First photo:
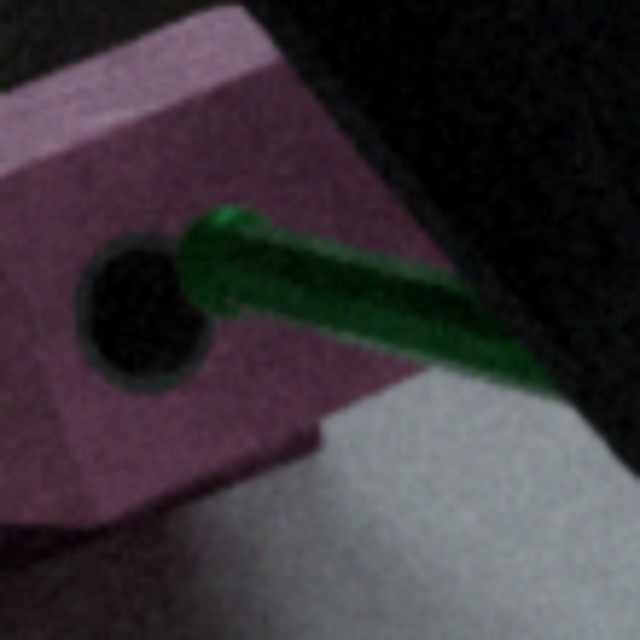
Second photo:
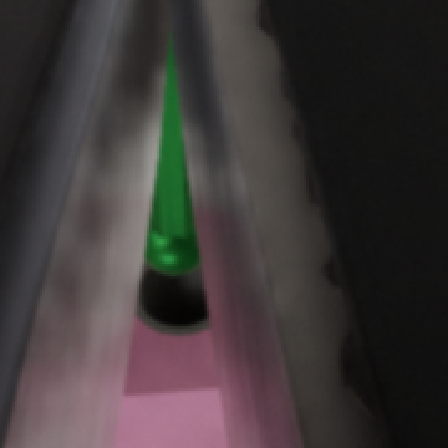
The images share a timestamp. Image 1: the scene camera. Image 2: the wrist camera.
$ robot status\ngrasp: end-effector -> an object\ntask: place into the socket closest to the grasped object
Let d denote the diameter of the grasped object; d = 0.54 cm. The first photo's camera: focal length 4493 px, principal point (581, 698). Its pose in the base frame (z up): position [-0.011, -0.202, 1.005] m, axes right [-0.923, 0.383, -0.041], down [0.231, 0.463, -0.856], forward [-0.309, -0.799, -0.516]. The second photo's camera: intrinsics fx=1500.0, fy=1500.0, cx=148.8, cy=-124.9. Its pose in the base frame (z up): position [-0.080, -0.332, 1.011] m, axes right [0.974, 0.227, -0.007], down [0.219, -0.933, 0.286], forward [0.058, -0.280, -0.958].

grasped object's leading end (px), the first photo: (201, 254)
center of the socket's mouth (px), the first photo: (146, 313)
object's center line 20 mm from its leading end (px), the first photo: (439, 318)
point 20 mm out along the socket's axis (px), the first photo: (358, 308)
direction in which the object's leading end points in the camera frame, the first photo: [-0.59, -0.22, 0.78]
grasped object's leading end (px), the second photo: (175, 265)
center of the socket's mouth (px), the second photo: (179, 291)
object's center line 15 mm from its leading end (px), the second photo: (170, 98)
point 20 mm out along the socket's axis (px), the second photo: (172, 111)
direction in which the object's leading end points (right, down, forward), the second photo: [0.03, 0.89, 0.46]
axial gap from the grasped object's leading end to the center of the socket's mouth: 6.7 mm
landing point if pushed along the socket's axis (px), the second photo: (177, 321)
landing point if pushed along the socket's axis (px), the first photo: (134, 257)
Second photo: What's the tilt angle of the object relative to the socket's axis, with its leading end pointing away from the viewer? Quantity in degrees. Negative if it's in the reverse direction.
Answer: -10
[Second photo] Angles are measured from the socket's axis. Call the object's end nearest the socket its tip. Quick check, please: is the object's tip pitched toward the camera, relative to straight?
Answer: Yes
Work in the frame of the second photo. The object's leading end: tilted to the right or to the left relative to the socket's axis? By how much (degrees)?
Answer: 0 degrees
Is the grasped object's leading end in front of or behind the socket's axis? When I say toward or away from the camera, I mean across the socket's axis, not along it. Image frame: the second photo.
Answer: in front
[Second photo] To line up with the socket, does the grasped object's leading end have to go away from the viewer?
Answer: yes
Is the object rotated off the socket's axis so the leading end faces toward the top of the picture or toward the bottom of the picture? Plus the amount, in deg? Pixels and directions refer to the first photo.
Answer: up, 9 degrees
